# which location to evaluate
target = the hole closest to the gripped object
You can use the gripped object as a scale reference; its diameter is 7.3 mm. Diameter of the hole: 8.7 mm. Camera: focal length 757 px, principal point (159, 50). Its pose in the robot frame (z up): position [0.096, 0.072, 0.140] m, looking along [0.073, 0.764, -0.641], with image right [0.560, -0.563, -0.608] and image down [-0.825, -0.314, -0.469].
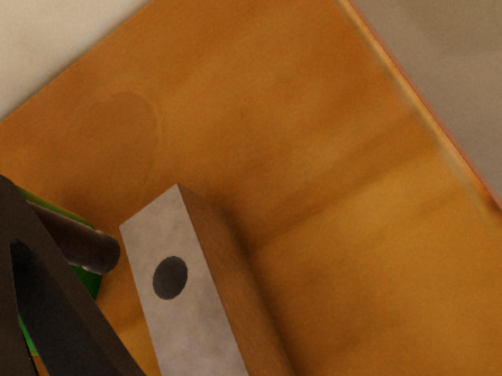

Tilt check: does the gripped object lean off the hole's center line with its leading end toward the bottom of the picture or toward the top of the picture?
Up
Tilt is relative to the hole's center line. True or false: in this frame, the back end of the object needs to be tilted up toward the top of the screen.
True
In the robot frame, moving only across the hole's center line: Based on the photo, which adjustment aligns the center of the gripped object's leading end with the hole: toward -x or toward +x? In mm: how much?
1.1 mm +x
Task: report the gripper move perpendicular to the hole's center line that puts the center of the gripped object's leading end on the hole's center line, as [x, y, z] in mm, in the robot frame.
[1.1, 0.2, 0.0]
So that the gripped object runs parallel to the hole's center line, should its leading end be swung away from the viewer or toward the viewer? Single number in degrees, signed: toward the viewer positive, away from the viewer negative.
12
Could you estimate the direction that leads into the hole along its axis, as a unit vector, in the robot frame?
[0.00, 0.00, -1.00]
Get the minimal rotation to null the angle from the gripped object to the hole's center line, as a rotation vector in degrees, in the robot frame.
[-12, -1, 0]
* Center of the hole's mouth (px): (169, 277)
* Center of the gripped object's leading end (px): (105, 254)
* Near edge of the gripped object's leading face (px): (120, 261)
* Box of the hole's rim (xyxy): [152, 255, 187, 300]
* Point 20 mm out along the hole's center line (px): (104, 247)
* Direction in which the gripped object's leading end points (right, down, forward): [0.47, 0.41, 0.78]
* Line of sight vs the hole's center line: 41 degrees
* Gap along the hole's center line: 19.1 mm
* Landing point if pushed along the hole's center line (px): (167, 282)
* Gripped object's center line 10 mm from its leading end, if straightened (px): (68, 237)
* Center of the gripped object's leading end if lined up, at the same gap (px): (108, 249)
